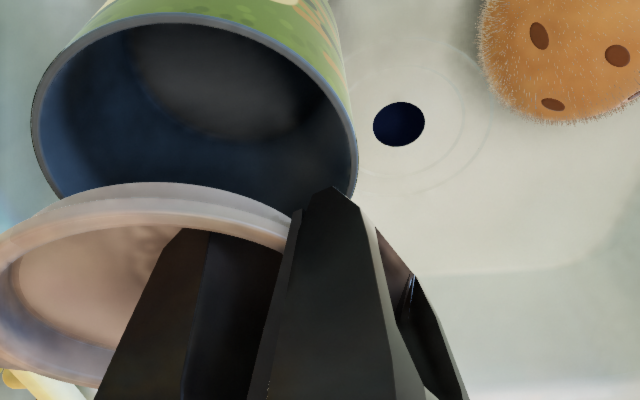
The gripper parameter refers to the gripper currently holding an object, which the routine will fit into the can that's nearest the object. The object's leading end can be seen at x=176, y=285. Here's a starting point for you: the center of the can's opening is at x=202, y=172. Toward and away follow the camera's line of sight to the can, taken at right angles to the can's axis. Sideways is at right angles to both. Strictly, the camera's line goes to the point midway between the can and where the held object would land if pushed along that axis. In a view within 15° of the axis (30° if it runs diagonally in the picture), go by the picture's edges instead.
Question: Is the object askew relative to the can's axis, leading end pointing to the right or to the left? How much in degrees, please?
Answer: 5 degrees left

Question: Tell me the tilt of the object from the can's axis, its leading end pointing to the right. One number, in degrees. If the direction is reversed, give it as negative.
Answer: -5

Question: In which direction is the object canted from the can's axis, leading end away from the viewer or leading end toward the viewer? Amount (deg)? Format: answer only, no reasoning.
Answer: 4 degrees toward

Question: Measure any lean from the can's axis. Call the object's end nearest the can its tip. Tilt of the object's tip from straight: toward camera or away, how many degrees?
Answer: Toward, 4°

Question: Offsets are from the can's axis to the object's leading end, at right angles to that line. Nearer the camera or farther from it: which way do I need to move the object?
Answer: Nearer the camera.
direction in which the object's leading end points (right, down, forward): [-0.10, -0.73, 0.68]
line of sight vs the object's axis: 57 degrees
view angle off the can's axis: 40 degrees
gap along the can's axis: 16.2 mm
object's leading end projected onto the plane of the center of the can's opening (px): x=191, y=226
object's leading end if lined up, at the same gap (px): x=188, y=230
